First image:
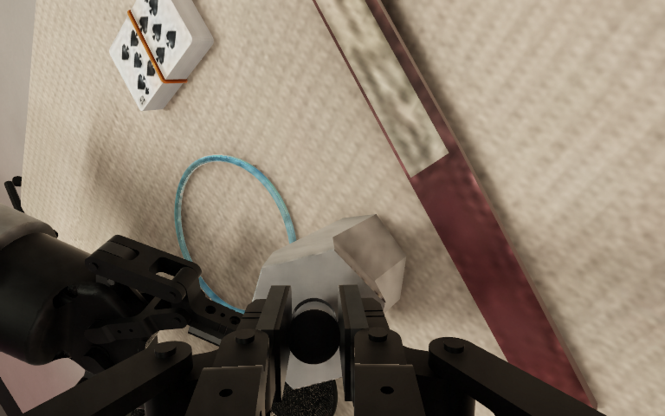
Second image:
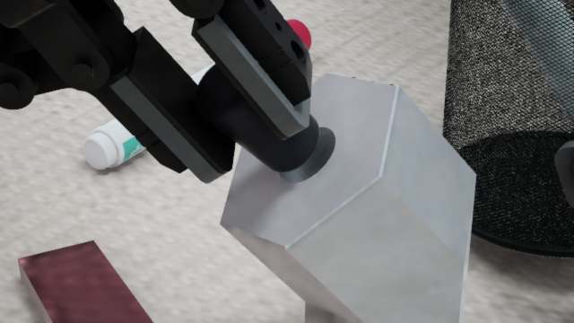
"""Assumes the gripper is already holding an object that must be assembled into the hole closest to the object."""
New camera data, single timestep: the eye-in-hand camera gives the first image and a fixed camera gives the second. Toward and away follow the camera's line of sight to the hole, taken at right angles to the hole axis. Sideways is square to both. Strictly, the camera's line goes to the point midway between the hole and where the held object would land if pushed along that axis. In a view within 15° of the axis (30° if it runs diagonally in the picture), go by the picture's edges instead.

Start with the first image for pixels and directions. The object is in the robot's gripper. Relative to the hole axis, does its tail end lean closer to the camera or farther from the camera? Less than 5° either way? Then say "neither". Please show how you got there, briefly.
Leading end at (314, 323)
30 mm back along its center line: (314, 336)
If it were straight, that would be at (312, 352)
The difference has a component of 15.5 px closer to the camera
At about 3.0 px/mm, that's 15.5 / 3.0 = 5.2 mm
Its tail end leans asin(5.2 / 30) = 10° that way, so its leading end points farther from the camera
Final answer: closer
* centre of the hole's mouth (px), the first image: (313, 320)
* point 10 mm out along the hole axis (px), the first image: (313, 328)
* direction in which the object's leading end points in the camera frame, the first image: [-0.04, 0.12, 0.99]
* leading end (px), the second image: (294, 145)
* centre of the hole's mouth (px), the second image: (306, 154)
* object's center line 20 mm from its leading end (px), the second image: (248, 108)
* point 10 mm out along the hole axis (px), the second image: (284, 132)
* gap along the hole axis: 4.9 mm
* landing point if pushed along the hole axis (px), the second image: (305, 156)
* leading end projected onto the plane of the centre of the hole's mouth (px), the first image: (314, 319)
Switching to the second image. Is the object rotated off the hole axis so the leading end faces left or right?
right
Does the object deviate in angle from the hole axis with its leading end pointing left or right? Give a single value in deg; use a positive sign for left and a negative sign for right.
-5
